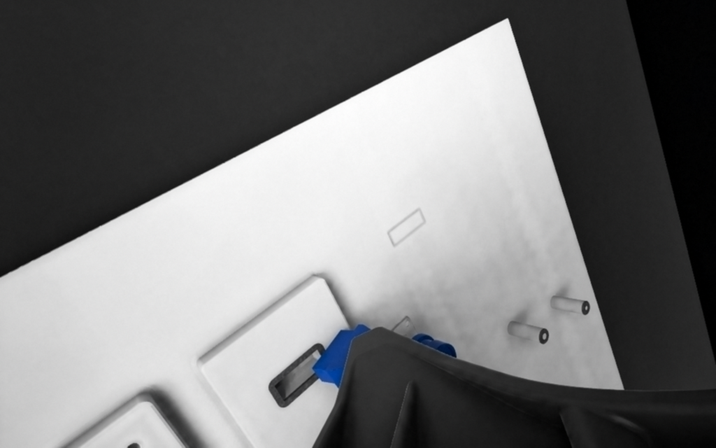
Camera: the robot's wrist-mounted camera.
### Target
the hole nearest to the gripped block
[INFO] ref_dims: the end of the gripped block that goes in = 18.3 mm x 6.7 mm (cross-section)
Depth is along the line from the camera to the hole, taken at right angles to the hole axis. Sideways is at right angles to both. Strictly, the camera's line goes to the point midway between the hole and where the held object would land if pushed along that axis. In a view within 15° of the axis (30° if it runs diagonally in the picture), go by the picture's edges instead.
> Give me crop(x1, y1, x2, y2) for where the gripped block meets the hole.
crop(260, 278, 430, 448)
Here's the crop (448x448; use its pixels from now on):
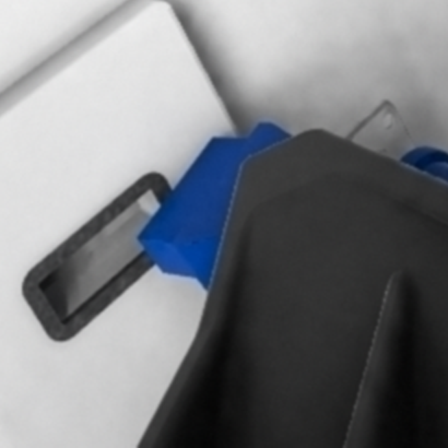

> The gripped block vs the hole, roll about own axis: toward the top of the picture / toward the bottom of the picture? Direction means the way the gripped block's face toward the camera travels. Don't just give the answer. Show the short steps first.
Across its leading end, its midline runs from [149, 255] to [225, 153]
Matched to the hole, that would run from [146, 251] to [228, 158]
So it's rolled about 5° toward the bottom of the picture
So: Down

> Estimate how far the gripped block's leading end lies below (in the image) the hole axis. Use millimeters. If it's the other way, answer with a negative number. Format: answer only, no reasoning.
-11.1

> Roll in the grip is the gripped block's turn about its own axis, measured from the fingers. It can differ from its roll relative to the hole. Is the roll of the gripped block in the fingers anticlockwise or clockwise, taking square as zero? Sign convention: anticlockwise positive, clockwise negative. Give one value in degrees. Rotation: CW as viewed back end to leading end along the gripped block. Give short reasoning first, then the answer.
Across its leading end, its midline runs from [149, 255] to [225, 153]
Square in the fingers, that would run from [156, 263] to [219, 146]
So it's rolled about 9° clockwise
So: -9

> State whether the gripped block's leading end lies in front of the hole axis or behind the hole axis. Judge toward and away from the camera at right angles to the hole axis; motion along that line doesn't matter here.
Behind

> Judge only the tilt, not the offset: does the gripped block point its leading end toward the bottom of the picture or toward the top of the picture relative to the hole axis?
Down

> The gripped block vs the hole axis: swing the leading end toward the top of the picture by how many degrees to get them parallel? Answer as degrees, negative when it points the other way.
15

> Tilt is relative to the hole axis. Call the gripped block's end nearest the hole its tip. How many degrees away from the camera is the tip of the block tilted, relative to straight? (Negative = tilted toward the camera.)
-2°
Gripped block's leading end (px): [189, 202]
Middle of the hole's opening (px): [109, 255]
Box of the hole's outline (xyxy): [36, 186, 176, 326]
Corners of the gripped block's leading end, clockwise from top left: [213, 136], [237, 170], [163, 273], [136, 238]
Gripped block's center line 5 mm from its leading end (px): [213, 204]
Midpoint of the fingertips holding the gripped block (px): [309, 170]
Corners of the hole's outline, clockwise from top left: [36, 283], [152, 186], [176, 228], [63, 326]
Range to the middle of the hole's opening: 16.1 cm
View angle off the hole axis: 33°
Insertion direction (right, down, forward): [-0.55, -0.02, 0.83]
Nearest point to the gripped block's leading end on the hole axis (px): [118, 262]
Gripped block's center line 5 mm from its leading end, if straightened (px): [207, 213]
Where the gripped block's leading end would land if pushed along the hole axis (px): [178, 197]
